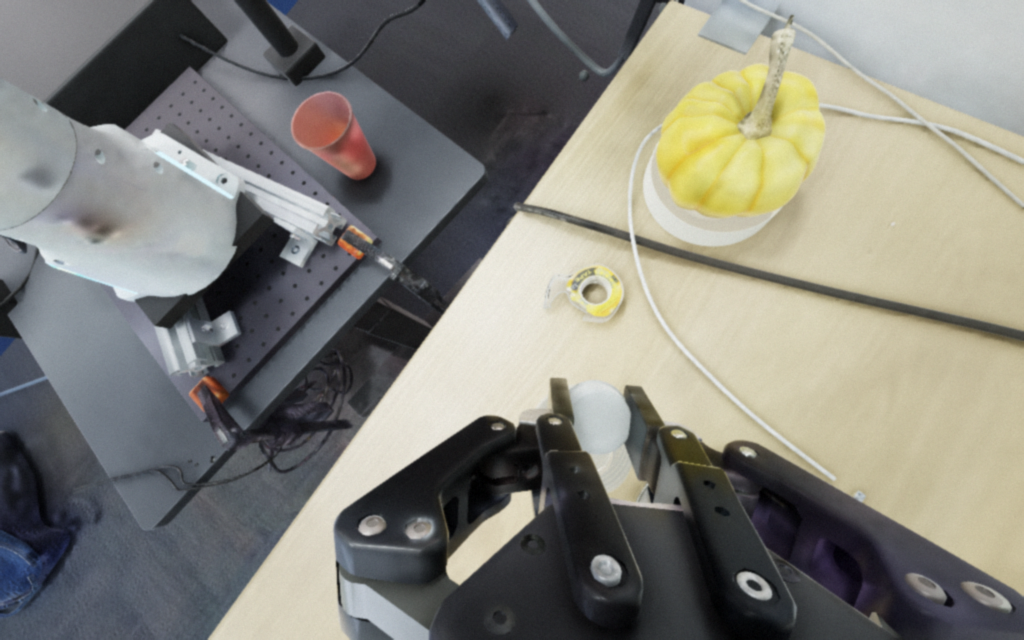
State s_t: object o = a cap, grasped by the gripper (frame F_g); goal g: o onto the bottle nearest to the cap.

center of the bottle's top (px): (584, 448)
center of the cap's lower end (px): (593, 413)
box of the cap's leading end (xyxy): [559, 379, 628, 446]
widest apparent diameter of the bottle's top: 56 px
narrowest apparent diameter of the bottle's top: 52 px
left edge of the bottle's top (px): (557, 447)
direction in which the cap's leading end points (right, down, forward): [0.06, -0.05, 1.00]
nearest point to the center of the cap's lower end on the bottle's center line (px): (587, 455)
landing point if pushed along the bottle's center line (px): (590, 411)
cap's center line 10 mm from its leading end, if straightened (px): (595, 414)

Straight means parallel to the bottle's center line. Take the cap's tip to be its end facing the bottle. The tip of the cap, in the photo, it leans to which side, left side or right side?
left

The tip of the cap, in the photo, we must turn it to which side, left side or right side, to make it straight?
right

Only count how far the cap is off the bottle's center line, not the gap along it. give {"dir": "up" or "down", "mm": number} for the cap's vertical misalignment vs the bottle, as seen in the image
{"dir": "up", "mm": 17.3}

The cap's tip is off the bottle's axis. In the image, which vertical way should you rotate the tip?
Down

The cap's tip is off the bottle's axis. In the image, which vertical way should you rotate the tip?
Down

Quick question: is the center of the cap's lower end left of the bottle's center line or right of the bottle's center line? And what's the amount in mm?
right, 3.5 mm

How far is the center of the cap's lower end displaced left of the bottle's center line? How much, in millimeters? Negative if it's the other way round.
-3.5
